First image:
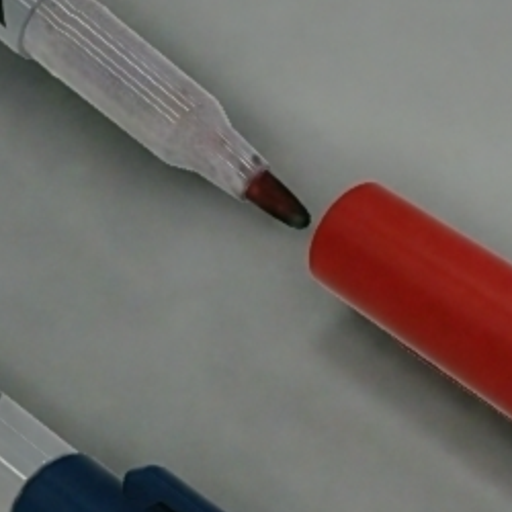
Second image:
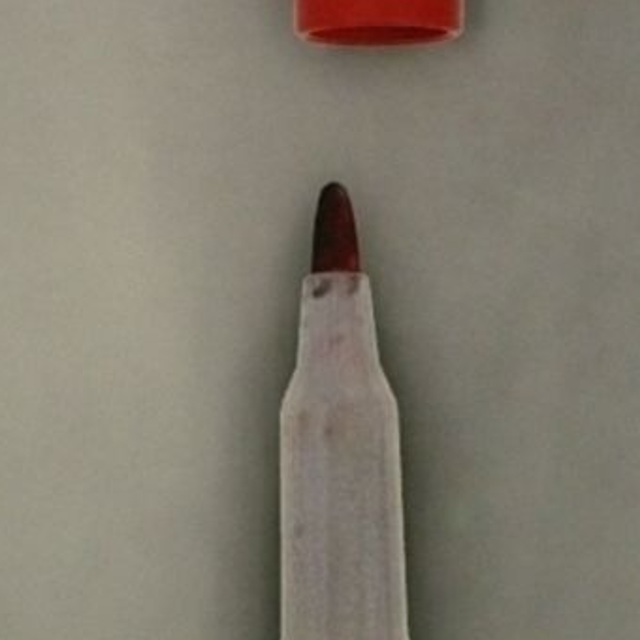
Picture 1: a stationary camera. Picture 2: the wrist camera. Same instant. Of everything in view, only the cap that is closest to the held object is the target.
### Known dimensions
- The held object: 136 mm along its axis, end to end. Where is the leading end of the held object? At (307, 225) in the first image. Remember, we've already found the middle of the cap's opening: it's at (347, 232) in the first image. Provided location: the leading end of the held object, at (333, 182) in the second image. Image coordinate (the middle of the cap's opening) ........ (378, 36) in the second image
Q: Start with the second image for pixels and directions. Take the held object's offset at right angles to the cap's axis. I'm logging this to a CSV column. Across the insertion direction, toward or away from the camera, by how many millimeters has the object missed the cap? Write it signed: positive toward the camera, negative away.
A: -8
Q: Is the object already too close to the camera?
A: No
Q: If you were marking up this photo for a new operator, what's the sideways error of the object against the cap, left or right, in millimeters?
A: Left, 3 mm
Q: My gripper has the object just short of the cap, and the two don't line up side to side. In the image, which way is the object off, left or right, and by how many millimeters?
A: Left, 3 mm
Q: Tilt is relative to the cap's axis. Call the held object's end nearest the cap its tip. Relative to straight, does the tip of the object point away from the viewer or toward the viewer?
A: away
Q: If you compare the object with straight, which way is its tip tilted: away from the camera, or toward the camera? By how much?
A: Away from the camera, 12 degrees
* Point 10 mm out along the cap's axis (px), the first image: (272, 183)
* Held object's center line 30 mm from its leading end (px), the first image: (95, 53)
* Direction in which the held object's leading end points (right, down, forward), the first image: [0.70, 0.61, -0.37]
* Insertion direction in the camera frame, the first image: [0.67, 0.50, -0.55]
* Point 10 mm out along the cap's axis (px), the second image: (379, 190)
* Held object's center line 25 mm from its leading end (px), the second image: (342, 536)
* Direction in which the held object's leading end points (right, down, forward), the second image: [-0.02, -0.99, 0.13]
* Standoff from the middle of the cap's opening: 9 mm
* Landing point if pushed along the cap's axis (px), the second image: (332, 51)
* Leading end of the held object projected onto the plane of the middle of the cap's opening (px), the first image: (376, 269)
